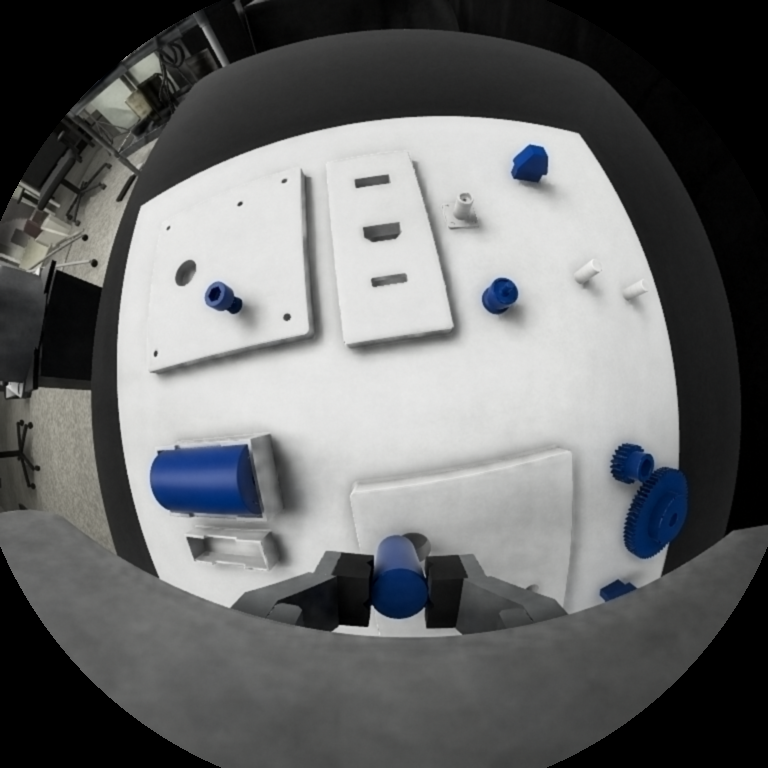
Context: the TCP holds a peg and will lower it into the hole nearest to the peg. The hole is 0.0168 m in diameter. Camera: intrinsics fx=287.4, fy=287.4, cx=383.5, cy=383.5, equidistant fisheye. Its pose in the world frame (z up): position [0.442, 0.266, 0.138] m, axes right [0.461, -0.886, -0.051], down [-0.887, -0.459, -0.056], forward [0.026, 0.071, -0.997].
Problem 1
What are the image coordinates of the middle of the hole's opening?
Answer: (412, 548)
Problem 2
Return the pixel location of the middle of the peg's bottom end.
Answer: (396, 552)
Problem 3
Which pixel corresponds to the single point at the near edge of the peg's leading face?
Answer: (395, 534)
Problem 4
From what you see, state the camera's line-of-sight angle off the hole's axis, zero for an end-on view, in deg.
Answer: 30
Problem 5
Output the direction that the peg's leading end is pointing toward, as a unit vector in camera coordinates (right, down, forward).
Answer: [0.02, 0.32, 0.95]
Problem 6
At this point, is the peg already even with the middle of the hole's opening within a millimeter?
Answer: no
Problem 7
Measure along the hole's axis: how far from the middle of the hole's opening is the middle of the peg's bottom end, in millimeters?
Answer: 5.8 mm
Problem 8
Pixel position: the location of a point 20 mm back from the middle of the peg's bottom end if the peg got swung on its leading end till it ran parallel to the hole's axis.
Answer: (395, 578)
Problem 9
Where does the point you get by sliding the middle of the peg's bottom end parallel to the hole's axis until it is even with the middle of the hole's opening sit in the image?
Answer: (396, 546)
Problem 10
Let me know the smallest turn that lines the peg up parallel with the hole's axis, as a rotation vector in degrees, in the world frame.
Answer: [6, -15, 0]
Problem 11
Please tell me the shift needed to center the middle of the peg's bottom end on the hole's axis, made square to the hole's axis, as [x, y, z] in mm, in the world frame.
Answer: [2.0, -7.2, 0.0]
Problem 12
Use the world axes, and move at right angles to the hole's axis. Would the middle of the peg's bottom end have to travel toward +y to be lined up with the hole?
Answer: no
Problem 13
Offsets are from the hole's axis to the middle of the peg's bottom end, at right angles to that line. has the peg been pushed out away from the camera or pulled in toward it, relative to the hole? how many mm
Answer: pulled in toward the camera, 1.8 mm
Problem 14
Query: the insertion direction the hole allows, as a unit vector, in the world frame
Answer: [0.00, 0.00, -1.00]
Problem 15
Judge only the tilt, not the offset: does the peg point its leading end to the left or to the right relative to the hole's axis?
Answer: left
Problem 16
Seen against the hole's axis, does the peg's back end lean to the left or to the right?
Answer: right
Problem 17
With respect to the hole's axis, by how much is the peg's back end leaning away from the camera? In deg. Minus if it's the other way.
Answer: -16
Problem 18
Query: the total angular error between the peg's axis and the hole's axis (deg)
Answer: 16
